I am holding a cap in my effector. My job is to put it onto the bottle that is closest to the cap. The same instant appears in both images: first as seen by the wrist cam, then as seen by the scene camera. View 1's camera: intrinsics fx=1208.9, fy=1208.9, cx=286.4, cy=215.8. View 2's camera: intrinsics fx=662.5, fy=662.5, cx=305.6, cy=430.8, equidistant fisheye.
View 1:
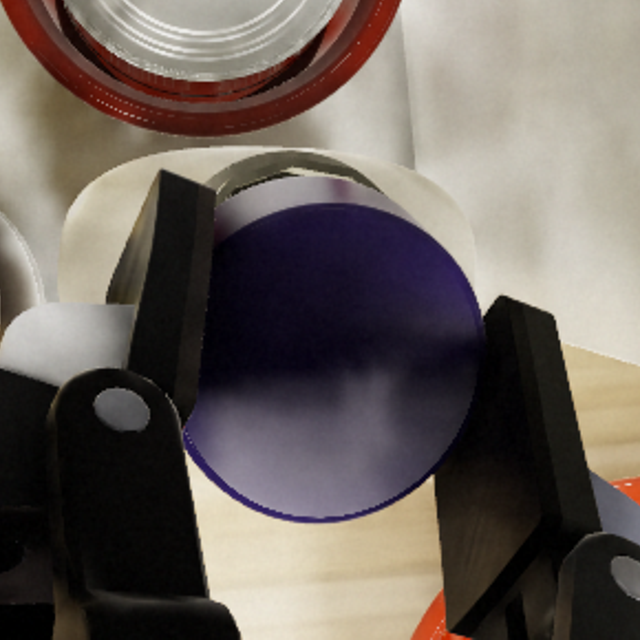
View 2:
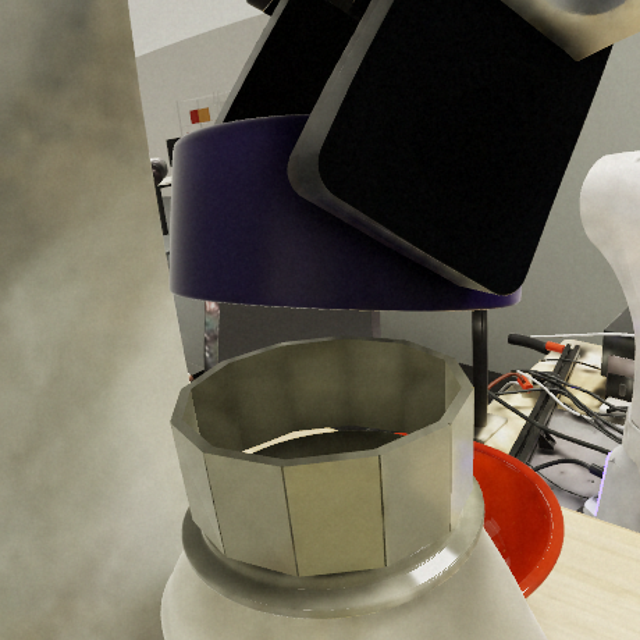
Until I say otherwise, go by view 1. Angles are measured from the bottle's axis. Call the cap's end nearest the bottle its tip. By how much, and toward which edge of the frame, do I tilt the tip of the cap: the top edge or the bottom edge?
12° toward the bottom edge

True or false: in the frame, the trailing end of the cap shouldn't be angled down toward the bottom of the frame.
True

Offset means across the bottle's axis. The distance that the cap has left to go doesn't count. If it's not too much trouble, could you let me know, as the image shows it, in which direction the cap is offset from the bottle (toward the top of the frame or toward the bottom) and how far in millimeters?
Toward the bottom of the frame, 5.3 mm

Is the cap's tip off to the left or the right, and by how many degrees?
The left, 3°

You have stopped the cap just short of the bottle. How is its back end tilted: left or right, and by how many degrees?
Right, 3°

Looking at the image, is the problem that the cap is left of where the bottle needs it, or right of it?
It's left of it.
